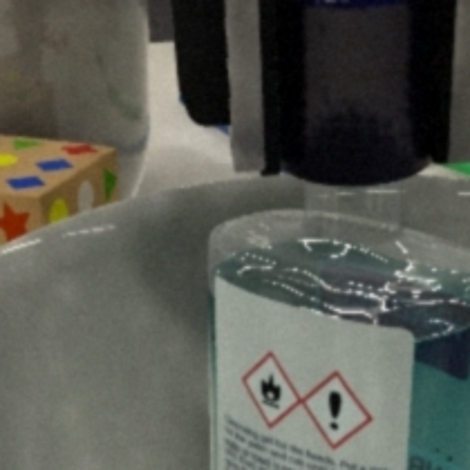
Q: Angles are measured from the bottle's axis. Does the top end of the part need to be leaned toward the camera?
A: No

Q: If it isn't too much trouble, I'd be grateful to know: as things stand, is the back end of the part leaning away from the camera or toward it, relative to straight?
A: Toward

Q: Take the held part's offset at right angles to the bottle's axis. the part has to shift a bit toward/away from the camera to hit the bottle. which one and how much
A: away, 2 mm

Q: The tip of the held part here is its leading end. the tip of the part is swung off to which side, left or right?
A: right
